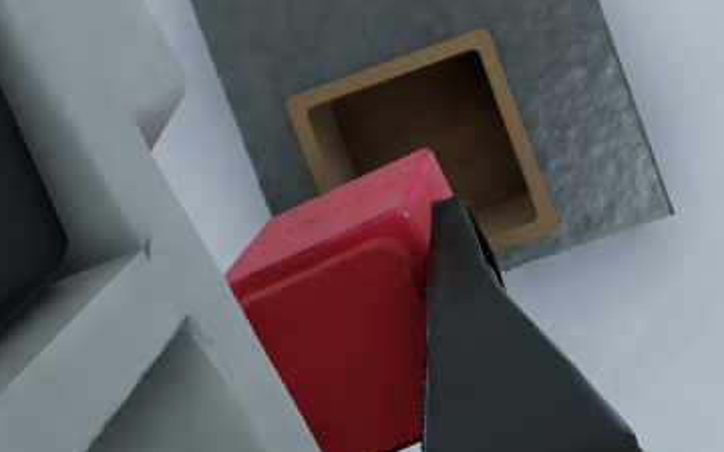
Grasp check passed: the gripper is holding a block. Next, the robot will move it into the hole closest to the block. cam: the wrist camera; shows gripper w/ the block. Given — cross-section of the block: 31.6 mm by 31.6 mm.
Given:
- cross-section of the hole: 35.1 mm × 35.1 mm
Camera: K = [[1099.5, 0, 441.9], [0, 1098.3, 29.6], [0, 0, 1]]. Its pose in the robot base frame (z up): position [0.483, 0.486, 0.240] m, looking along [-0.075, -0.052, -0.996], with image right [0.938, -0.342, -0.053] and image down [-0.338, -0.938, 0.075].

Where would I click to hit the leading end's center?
(386, 265)
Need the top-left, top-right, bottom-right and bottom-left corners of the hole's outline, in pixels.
(304, 108), (477, 47), (539, 219), (367, 278)
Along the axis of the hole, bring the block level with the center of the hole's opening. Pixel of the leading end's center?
(399, 230)
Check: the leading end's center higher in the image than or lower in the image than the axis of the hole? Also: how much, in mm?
13 mm lower
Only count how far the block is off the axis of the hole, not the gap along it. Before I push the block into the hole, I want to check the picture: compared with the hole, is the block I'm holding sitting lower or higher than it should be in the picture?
lower
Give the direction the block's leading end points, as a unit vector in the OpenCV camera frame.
[0.08, -0.11, 0.99]
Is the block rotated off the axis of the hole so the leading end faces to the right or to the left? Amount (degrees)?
1° right
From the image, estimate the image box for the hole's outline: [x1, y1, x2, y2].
[304, 47, 539, 278]
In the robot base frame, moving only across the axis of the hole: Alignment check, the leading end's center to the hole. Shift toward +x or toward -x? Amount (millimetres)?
9 mm +x
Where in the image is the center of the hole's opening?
(421, 164)
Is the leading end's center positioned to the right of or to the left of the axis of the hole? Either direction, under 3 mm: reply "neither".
left
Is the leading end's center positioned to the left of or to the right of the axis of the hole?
left
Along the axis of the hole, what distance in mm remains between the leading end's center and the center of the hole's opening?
Hard to tell when looking along the axis: probably 9 to 31 mm. A side view would settle it.
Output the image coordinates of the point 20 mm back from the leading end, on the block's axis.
(370, 308)
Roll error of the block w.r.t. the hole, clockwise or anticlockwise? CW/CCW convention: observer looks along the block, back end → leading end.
anticlockwise
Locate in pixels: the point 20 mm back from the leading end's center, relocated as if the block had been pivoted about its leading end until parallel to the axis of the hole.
(373, 303)
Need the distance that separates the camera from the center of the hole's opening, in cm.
21.2 cm
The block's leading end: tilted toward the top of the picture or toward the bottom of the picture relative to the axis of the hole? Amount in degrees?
2° up
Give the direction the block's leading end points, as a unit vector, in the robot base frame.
[0.04, 0.03, -1.00]
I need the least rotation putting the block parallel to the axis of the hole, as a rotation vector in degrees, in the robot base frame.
[-2, 2, 0]
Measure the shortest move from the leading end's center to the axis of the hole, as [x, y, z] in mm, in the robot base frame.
[8.5, 10.7, 0.0]
